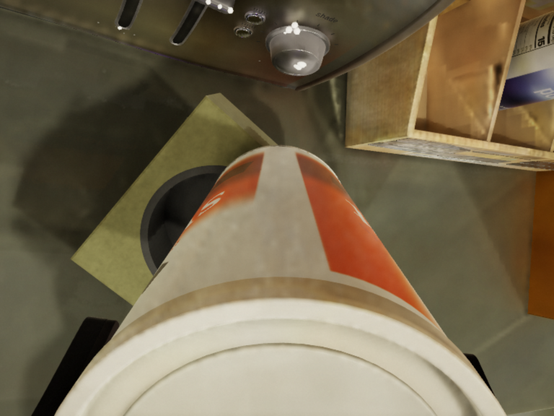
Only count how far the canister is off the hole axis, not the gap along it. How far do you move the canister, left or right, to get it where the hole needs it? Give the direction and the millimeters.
30.8 mm left
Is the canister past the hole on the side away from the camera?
No
